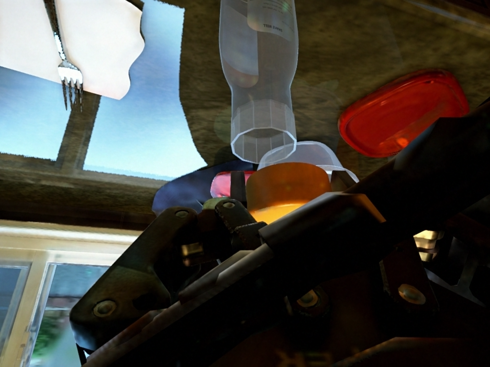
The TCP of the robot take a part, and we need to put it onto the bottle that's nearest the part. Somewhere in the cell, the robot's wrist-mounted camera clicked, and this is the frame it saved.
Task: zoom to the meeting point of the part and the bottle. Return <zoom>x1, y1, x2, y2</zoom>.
<zoom>200, 100, 370, 270</zoom>
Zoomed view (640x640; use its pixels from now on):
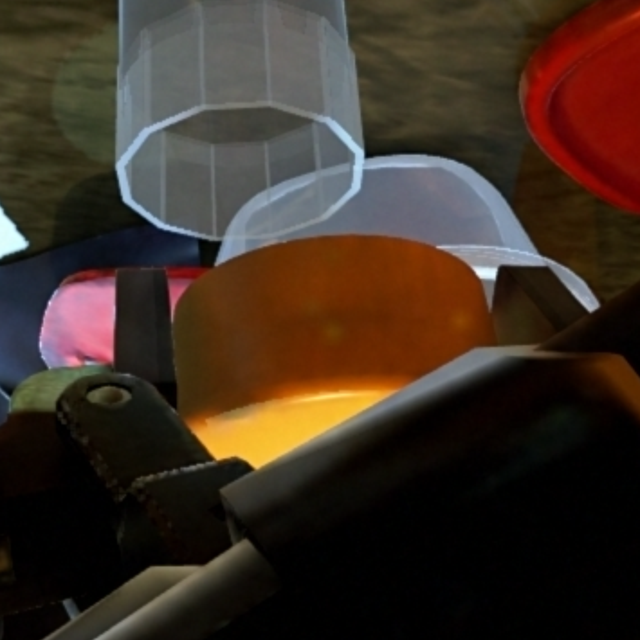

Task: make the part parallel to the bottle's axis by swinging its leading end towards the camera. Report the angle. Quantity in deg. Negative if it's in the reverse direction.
0

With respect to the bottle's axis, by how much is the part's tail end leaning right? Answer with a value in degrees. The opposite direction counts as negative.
1

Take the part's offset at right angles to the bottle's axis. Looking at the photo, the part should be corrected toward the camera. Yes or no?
No

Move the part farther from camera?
Yes

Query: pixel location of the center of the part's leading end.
(326, 312)

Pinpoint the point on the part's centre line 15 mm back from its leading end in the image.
(336, 407)

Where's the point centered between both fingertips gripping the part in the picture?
(323, 321)

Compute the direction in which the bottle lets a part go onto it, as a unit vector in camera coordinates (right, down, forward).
[-0.01, -0.89, 0.46]

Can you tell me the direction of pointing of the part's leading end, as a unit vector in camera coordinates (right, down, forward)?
[-0.03, -0.89, 0.45]

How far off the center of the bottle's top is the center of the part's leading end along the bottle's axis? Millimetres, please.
29.6 mm

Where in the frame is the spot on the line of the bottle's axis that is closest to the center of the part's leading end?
(247, 337)

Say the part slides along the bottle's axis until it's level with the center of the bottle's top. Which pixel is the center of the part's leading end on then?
(313, 146)

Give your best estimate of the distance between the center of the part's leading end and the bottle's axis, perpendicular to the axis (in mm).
13.8 mm
